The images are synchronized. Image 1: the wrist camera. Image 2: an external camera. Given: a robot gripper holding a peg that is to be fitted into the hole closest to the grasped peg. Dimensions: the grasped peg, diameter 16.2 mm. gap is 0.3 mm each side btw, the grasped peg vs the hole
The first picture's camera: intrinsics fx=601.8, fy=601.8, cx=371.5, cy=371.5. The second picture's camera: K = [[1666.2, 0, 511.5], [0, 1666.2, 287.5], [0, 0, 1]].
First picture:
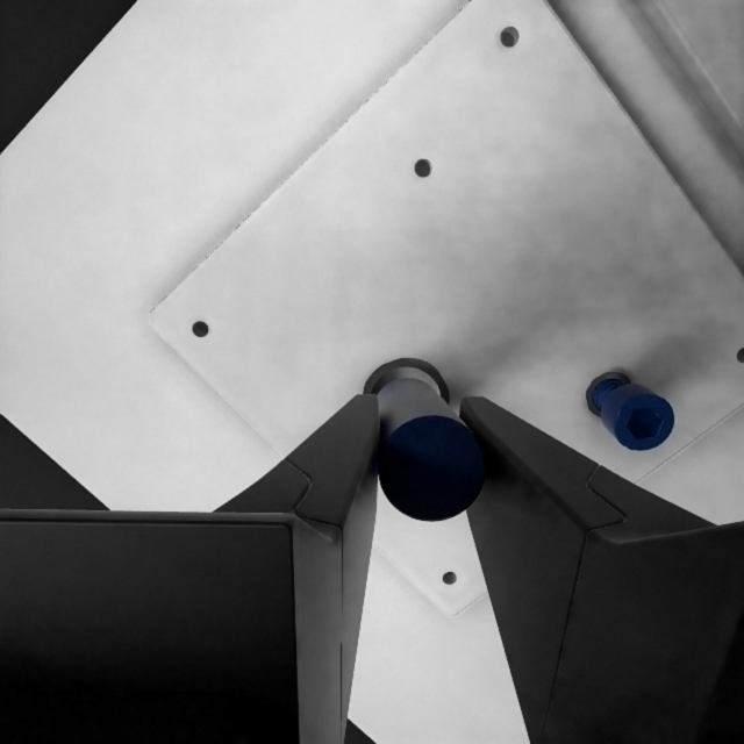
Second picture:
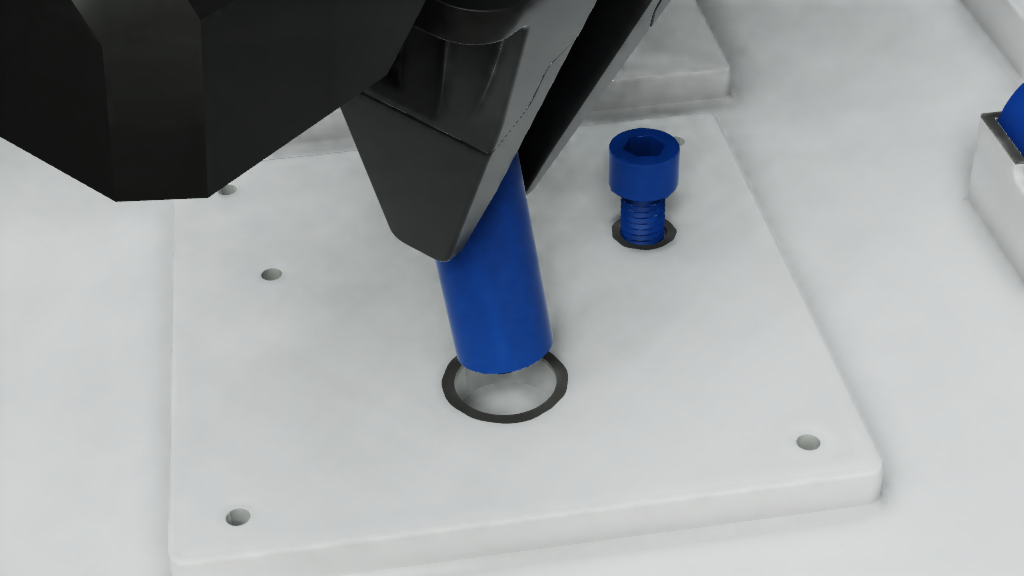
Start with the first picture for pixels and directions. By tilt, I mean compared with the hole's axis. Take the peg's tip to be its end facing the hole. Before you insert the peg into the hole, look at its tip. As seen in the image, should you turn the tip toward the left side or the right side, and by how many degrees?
The right side, 3 degrees
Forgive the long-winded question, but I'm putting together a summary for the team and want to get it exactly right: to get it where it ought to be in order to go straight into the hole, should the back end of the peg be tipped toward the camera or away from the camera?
Away
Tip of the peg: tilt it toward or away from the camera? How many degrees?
Toward, 10°
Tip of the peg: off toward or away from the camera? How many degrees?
Away, 10°
